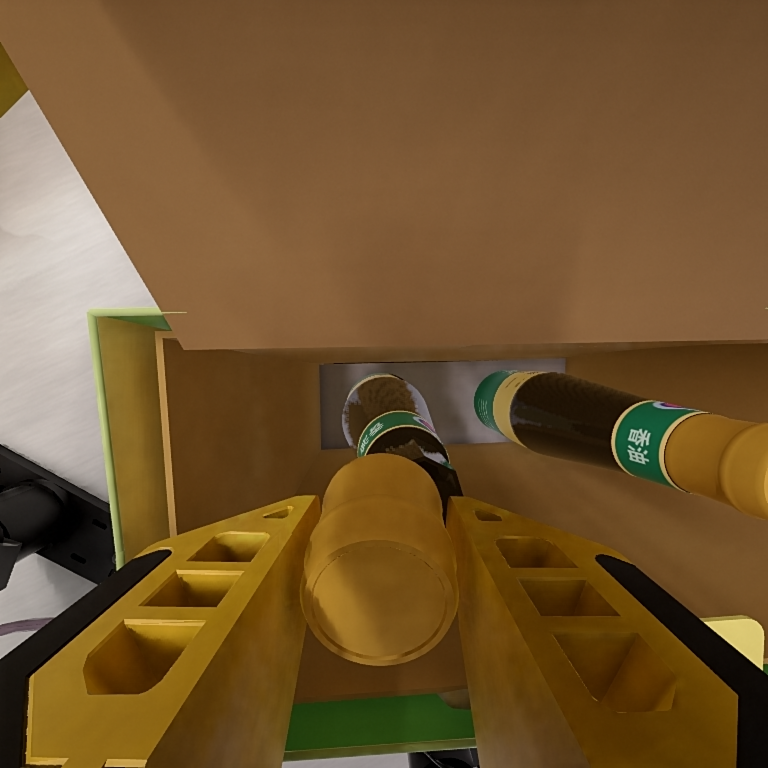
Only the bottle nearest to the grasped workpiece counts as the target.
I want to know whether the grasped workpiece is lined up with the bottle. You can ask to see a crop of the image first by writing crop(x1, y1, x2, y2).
crop(260, 370, 570, 680)
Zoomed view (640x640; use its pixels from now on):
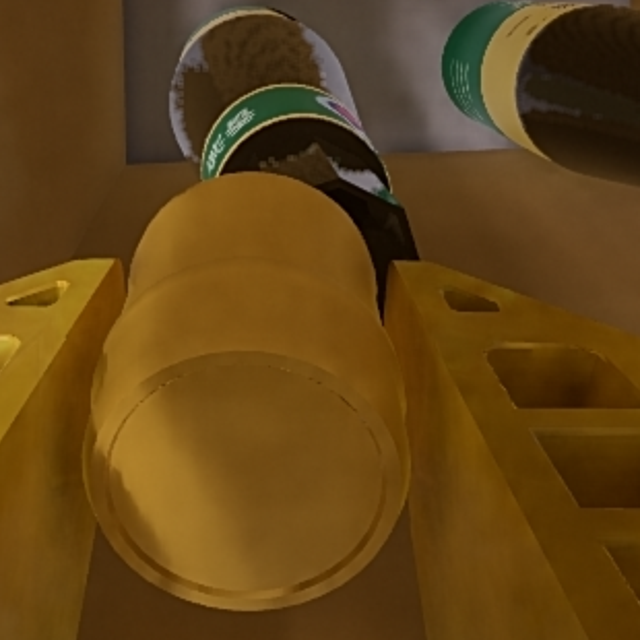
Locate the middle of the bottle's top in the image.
(330, 273)
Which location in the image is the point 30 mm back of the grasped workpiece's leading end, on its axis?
(246, 454)
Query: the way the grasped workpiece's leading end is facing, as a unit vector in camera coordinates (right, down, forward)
[0.02, -0.23, 0.97]
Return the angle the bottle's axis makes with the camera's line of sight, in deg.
24°
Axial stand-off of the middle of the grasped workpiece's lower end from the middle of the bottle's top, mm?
4.0 mm
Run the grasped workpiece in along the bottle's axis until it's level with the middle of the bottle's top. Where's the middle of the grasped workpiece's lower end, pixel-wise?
(250, 271)
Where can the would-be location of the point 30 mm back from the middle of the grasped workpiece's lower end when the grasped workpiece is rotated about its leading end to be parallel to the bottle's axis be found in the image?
(271, 407)
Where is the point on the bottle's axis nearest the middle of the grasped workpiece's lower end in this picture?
(335, 284)
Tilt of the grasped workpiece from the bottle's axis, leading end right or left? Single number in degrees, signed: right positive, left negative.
+7
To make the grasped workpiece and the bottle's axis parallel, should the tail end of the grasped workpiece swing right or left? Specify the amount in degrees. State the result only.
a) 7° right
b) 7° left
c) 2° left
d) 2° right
a
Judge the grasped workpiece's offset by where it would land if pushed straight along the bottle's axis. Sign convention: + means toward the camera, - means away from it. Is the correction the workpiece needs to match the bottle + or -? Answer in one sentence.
The correction is -.
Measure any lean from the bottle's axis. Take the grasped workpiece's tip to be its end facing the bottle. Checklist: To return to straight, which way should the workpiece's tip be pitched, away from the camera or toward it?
The tip should be pitched 8° away from the camera.
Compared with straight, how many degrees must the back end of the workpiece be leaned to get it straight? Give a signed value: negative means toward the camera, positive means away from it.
-8°
